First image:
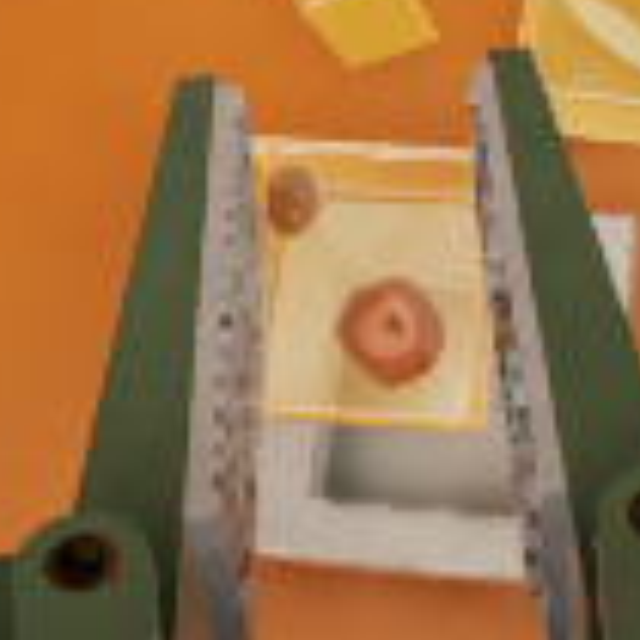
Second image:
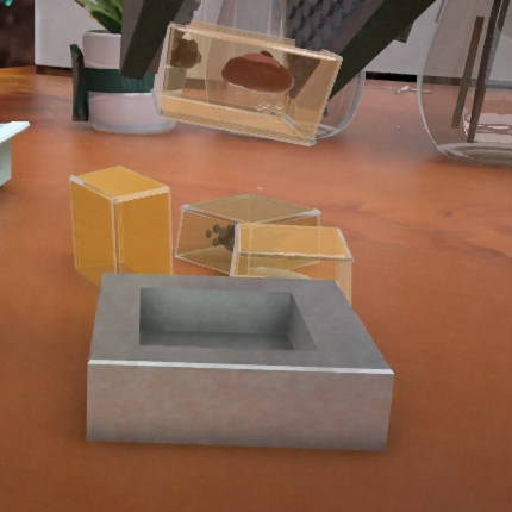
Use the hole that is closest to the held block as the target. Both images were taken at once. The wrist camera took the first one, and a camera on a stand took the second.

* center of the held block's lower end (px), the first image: (371, 304)
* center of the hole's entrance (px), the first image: (429, 391)
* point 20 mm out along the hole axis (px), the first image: (402, 363)
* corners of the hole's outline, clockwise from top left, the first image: (335, 268), (551, 281), (528, 519), (306, 499)
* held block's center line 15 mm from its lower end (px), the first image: (365, 277)
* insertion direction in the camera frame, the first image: [0.20, 0.42, 0.89]
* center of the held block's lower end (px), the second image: (226, 119)
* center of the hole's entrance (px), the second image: (221, 316)
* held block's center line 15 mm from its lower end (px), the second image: (244, 38)
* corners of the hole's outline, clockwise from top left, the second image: (140, 287), (291, 292), (318, 351), (138, 345)
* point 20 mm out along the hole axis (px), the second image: (227, 216)
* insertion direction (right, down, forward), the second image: [-0.03, 0.95, 0.30]
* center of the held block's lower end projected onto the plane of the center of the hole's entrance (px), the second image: (215, 310)
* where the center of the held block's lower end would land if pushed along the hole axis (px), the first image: (425, 365)

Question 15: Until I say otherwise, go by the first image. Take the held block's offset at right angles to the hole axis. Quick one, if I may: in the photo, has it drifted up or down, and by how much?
Up, 3.7 mm

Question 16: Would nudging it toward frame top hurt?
Yes

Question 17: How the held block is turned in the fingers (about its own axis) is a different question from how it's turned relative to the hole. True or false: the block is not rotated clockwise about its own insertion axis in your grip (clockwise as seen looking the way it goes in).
False

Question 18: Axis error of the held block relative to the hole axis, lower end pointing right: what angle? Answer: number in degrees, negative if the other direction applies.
-9

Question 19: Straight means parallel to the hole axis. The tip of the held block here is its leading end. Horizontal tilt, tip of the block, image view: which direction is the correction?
Right

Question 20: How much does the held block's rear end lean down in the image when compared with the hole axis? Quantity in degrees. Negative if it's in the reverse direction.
2

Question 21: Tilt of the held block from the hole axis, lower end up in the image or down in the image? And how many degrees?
up, 2°

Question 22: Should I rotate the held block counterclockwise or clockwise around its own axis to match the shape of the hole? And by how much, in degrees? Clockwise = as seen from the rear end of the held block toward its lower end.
clockwise, 2°

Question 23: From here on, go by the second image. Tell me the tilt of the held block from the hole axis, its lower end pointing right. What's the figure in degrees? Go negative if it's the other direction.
-9

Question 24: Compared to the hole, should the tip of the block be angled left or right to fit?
Right.
